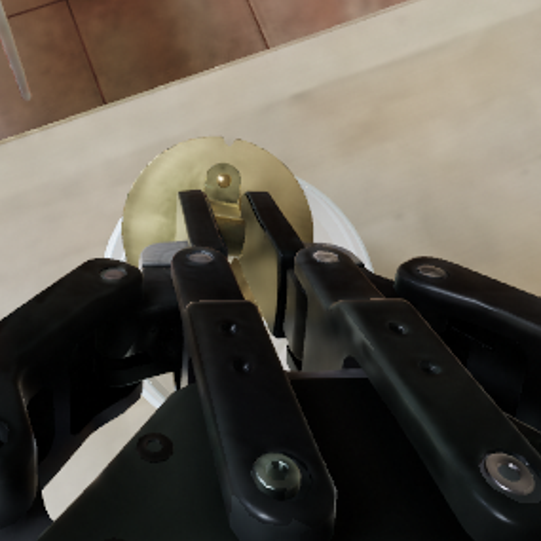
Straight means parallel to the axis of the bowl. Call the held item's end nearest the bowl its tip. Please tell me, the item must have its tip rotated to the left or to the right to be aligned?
To the left.

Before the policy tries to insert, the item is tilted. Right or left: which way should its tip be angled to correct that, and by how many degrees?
Left, 9 degrees

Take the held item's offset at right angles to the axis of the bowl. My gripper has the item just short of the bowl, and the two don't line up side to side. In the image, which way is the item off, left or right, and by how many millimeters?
Left, 12 mm

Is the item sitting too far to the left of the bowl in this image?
Yes

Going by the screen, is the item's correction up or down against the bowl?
The correction is down on the screen.

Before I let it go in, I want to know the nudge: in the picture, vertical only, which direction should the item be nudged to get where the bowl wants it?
Down

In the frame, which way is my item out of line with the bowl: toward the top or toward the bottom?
top

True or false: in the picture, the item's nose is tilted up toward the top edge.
True

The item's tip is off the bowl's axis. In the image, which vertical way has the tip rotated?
Up

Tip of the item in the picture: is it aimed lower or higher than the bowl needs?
higher
